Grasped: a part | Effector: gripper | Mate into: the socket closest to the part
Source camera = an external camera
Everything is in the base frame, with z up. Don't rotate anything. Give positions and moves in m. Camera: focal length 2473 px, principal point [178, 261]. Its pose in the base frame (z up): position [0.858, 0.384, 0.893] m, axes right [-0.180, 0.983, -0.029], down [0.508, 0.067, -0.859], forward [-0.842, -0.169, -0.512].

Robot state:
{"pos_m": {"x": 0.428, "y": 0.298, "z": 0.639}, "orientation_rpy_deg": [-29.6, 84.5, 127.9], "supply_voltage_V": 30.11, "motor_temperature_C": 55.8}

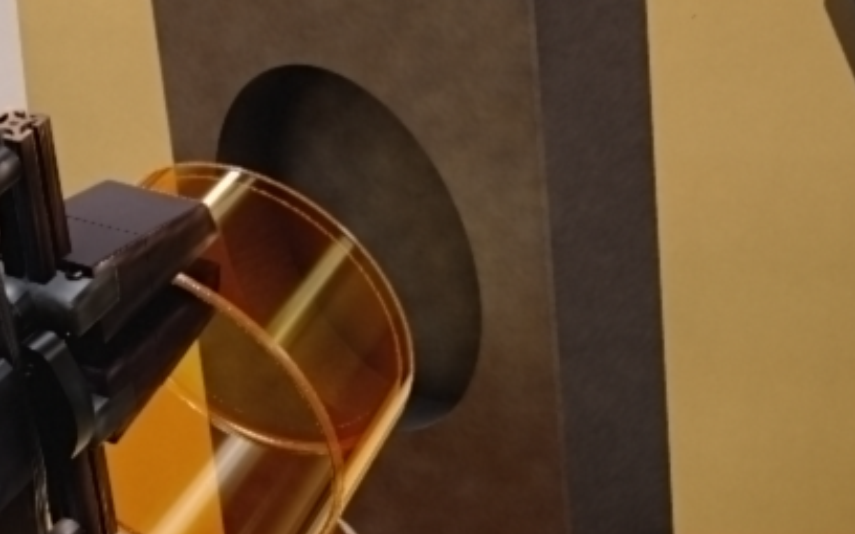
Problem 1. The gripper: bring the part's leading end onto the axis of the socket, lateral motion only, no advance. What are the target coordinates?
{"x": 0.431, "y": 0.302, "z": 0.647}
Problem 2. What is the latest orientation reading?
[-29.6, 84.5, 127.9]
